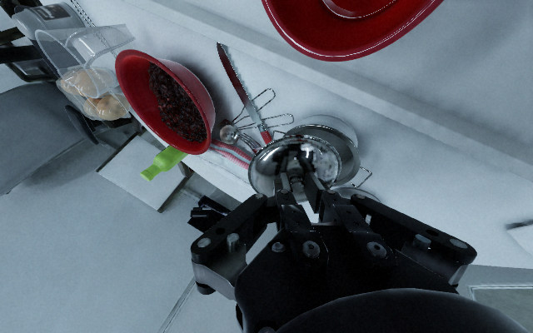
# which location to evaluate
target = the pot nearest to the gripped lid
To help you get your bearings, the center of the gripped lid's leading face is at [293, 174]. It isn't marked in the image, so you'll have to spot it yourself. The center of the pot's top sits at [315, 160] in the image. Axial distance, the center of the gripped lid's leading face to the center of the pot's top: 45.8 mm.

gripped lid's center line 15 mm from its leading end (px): [295, 184]
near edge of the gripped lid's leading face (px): [304, 134]
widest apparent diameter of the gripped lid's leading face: 93 px
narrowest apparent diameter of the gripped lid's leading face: 67 px
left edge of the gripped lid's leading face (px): [248, 168]
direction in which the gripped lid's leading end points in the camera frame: [-0.01, -0.65, 0.76]
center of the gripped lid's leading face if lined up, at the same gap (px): [304, 187]
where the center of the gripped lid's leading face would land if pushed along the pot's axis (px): [306, 147]
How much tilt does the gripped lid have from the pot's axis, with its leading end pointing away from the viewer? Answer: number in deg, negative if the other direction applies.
+11
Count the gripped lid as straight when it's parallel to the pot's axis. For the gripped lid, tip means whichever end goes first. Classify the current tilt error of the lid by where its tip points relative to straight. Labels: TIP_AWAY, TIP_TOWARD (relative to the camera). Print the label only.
TIP_AWAY
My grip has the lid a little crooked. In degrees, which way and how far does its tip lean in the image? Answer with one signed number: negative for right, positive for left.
25°
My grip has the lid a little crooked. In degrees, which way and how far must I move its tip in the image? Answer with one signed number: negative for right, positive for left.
-25°
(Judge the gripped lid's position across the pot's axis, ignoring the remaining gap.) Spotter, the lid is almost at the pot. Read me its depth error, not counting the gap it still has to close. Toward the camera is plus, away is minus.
+14.2 mm
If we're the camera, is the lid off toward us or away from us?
toward us
